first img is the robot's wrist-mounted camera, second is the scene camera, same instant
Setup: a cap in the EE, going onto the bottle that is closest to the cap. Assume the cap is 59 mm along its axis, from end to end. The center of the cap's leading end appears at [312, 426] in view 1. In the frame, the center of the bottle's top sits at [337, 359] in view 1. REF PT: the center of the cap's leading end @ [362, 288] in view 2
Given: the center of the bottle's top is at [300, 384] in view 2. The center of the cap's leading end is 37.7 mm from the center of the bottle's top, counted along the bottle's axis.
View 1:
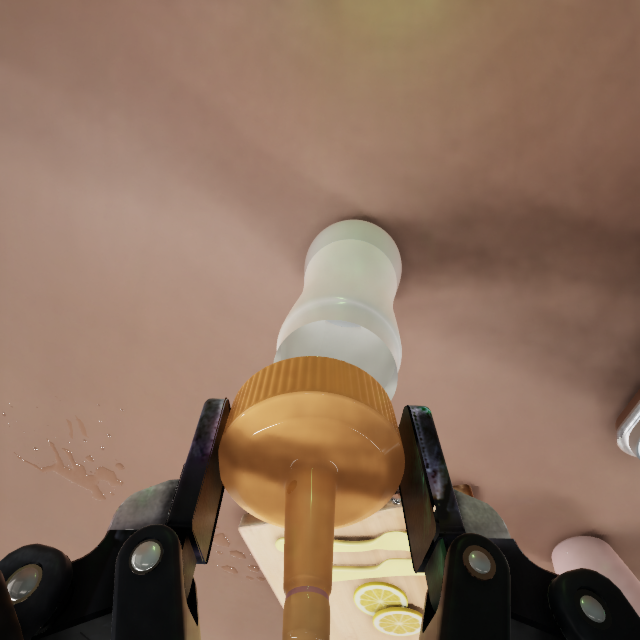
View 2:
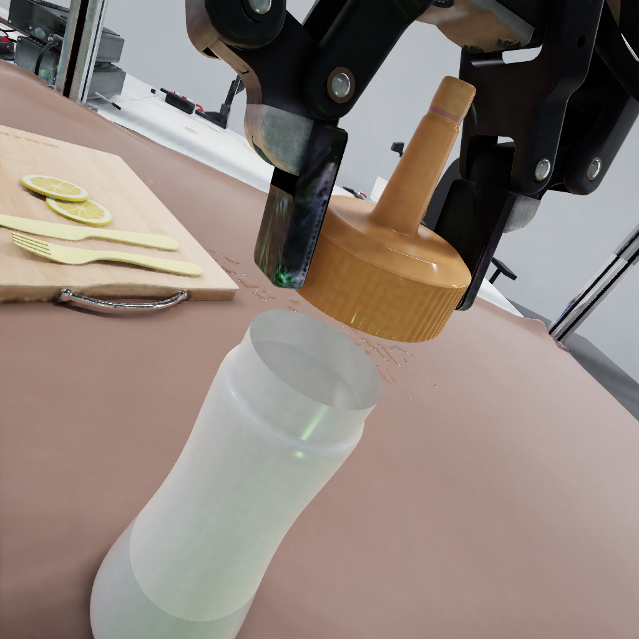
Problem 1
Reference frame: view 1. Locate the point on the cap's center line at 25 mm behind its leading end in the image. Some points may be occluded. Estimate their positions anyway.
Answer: [310, 490]
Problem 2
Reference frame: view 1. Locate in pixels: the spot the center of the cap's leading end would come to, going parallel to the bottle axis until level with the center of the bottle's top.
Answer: [325, 366]
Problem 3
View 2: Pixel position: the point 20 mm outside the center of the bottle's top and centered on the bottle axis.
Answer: [328, 338]
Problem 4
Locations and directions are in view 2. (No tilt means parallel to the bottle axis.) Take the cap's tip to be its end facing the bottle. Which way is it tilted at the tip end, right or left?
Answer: right
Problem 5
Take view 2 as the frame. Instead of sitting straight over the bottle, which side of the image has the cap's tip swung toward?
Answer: Right
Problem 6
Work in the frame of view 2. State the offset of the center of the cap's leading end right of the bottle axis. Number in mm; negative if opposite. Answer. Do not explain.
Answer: 0.8
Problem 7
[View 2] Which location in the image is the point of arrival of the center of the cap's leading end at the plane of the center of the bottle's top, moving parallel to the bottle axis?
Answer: [307, 377]
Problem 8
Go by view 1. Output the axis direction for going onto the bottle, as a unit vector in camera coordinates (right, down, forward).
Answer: [0.13, -0.40, 0.91]
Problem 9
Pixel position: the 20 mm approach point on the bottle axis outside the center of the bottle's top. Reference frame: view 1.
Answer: [332, 386]
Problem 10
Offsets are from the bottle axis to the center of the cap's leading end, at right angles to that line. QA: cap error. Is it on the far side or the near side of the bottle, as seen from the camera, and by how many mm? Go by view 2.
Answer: Far side, 6.1 mm
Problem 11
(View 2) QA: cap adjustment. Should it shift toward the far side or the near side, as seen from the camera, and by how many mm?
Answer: Near side, 6.1 mm
